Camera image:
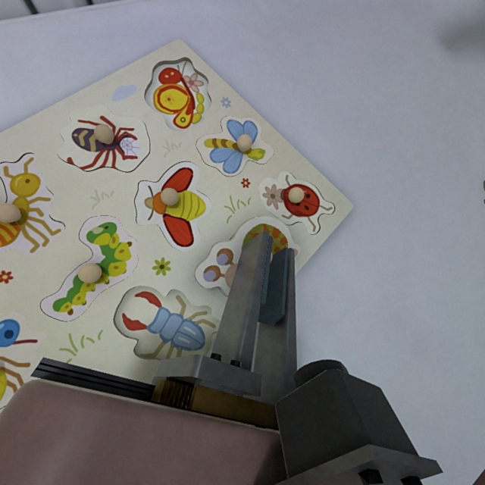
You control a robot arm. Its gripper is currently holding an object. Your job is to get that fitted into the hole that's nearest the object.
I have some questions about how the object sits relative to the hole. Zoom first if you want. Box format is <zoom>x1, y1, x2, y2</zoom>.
<zoom>120, 190, 330, 400</zoom>
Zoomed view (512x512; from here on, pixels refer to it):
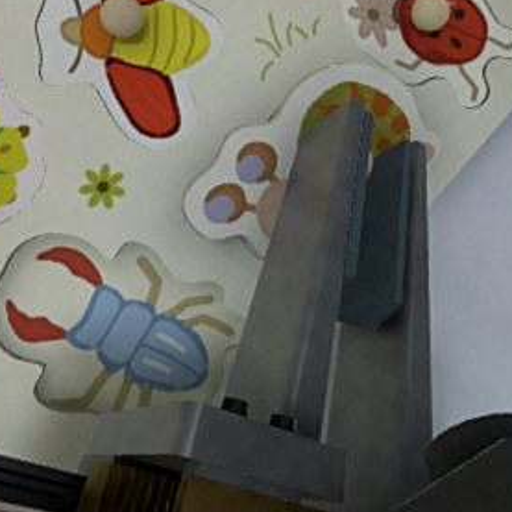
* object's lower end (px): (317, 170)
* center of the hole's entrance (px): (305, 181)
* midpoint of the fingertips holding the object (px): (361, 142)
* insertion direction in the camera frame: [-0.17, 0.21, 0.96]
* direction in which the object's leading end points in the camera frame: [-0.34, -0.15, 0.93]
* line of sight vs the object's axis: 26°
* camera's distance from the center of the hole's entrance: 16.5 cm
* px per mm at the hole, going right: 3.2

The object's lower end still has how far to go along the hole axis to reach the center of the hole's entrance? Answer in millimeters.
Hard to tell when looking along the axis: about 7 to 25 mm. A look from the side would settle it.
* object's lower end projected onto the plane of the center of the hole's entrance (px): (305, 177)

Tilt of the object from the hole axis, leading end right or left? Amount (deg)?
left, 11°

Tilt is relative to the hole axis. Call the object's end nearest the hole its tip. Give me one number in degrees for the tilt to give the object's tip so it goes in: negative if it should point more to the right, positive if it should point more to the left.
-11°

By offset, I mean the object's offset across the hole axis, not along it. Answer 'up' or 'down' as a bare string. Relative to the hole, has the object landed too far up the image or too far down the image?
up

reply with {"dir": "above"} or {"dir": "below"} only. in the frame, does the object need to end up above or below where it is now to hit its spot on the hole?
{"dir": "below"}

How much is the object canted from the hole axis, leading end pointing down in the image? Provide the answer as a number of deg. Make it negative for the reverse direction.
-21

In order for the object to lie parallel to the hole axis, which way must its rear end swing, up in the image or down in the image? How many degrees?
up, 21°
